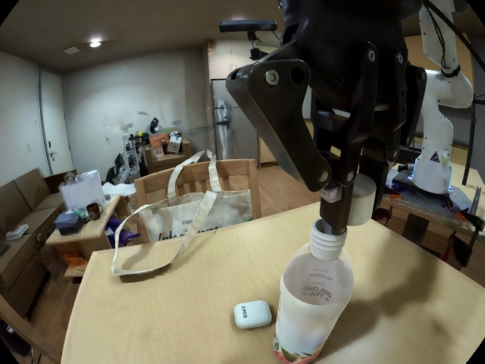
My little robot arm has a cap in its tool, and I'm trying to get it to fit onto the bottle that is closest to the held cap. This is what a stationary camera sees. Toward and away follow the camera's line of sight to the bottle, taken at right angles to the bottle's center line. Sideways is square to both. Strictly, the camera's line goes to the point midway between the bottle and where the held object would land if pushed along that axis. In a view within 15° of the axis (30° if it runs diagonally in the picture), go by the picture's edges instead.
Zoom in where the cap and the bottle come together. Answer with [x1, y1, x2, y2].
[290, 170, 400, 280]
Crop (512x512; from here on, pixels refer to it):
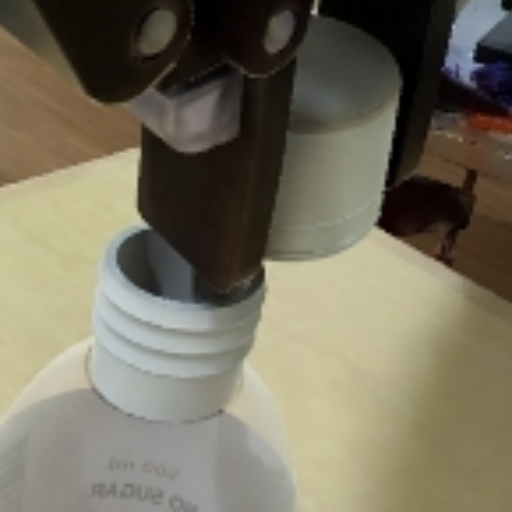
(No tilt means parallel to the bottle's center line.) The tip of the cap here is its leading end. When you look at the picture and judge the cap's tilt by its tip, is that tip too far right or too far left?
The tip is too far right.
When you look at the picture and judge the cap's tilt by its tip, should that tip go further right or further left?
The tip should go further left.
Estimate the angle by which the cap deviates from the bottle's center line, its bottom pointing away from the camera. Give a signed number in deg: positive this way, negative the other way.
12
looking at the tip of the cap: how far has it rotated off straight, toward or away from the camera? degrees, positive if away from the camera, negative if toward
+12°
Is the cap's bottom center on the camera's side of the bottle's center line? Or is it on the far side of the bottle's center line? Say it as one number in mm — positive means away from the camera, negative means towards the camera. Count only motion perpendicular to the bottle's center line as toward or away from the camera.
10
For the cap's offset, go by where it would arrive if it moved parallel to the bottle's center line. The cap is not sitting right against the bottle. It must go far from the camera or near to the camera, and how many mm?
Near to the camera, by 10 mm.
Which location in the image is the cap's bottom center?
[282, 191]
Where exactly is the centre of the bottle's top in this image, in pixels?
[185, 261]
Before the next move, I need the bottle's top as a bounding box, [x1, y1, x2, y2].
[105, 220, 265, 309]
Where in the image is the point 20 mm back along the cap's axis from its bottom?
[296, 81]
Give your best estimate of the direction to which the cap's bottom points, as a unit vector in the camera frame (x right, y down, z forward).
[0.20, 0.86, 0.48]
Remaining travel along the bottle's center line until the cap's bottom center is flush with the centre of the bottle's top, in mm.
9 mm
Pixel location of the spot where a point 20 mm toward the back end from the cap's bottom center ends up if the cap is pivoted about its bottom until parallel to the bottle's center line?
[302, 69]
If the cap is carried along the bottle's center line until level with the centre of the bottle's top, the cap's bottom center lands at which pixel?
[272, 241]
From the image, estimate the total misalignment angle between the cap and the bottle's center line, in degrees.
12°
